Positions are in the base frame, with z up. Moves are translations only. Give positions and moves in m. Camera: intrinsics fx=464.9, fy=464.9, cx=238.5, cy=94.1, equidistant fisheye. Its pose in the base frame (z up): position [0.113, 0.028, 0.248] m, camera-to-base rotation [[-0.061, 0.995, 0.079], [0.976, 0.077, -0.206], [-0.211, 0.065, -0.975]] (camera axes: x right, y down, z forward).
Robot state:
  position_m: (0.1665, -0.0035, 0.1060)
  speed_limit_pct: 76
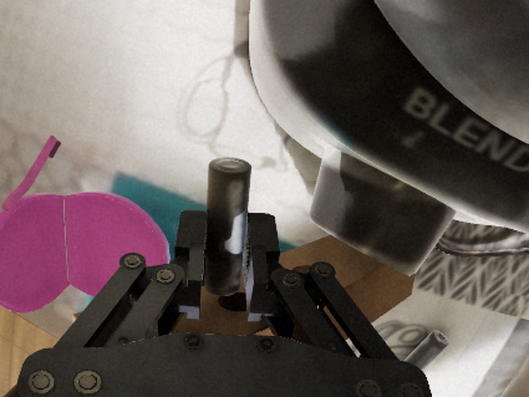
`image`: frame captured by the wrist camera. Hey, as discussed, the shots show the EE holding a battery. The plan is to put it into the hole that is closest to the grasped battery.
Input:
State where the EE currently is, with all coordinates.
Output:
(0.1665, -0.0035, 0.1060)
